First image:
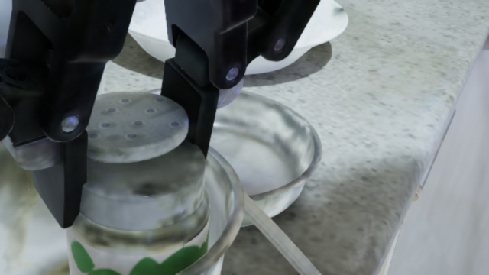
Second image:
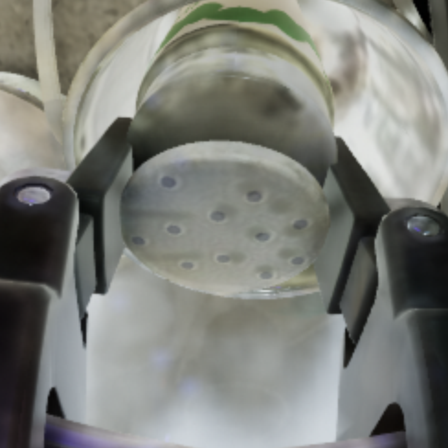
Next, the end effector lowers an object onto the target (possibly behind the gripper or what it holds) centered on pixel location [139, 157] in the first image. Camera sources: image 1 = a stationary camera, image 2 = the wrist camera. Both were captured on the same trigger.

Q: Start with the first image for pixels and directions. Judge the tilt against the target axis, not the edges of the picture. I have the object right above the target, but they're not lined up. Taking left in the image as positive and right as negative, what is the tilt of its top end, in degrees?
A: 2°

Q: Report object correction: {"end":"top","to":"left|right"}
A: {"end":"top","to":"right"}

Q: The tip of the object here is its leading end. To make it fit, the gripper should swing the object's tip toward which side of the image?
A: Left

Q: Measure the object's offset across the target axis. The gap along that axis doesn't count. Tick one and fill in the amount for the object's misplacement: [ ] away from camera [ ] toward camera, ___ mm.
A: Away from camera, 7.0 mm

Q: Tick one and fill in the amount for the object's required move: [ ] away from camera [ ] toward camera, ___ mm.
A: Toward camera, 7.0 mm

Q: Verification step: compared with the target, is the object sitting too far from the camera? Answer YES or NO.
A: YES

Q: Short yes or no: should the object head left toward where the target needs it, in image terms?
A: No
